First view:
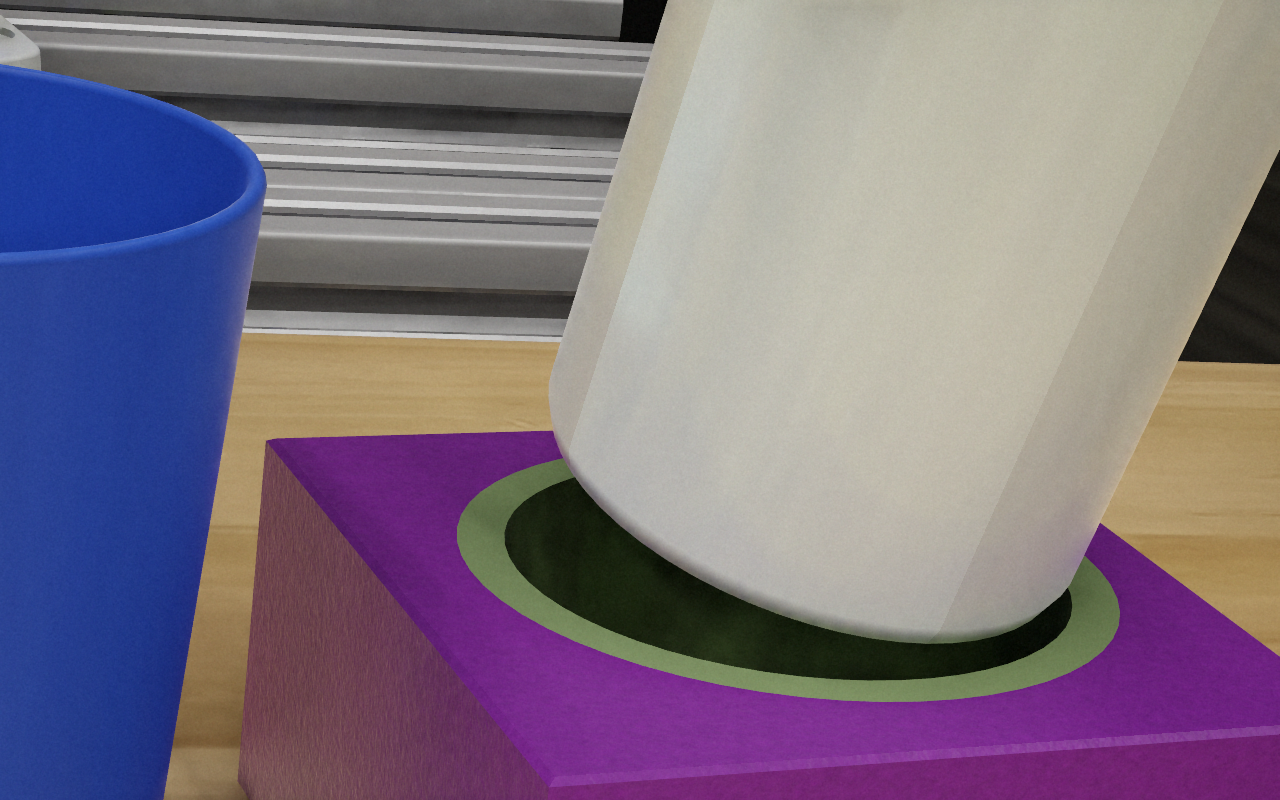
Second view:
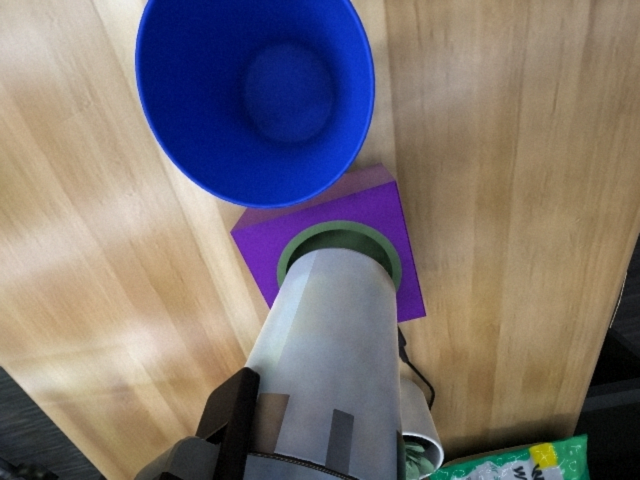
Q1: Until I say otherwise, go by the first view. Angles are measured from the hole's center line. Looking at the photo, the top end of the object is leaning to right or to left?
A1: right
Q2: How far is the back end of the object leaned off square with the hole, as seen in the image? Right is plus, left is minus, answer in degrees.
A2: 12°
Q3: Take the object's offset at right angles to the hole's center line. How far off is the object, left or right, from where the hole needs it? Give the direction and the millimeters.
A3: 0.8 mm right
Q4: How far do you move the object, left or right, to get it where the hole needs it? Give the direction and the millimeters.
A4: 0.8 mm left
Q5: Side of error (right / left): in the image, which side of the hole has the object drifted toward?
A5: Right
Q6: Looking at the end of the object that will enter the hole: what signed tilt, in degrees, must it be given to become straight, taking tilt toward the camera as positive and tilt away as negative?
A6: 9°
